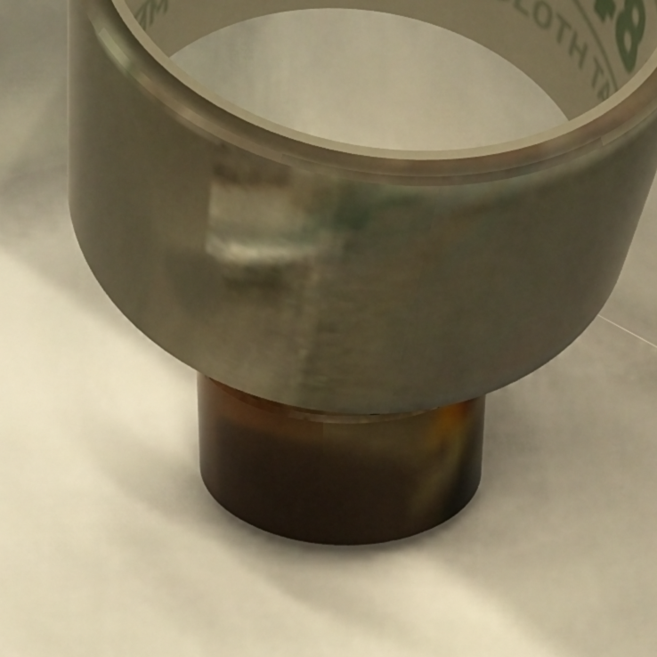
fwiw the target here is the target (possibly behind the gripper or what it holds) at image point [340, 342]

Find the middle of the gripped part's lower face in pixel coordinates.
(353, 184)
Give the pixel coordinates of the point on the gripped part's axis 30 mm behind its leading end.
(378, 37)
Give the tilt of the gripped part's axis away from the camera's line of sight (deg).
43.4 degrees
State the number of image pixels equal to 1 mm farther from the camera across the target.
3.0
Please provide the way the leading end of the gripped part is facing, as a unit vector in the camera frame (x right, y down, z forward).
[-0.12, 0.57, 0.81]
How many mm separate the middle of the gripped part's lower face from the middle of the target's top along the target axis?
32 mm
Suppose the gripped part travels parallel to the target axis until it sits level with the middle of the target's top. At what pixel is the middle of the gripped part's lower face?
(350, 365)
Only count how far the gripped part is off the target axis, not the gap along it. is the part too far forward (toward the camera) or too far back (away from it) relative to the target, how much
too far forward, 7 mm
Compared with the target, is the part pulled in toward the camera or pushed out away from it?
Pulled in
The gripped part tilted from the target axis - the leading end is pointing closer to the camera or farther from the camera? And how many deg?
Farther, 22.0 degrees
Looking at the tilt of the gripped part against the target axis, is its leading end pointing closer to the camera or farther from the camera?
Farther
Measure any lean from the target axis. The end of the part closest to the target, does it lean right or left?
It leans left.
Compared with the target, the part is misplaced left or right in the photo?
Right
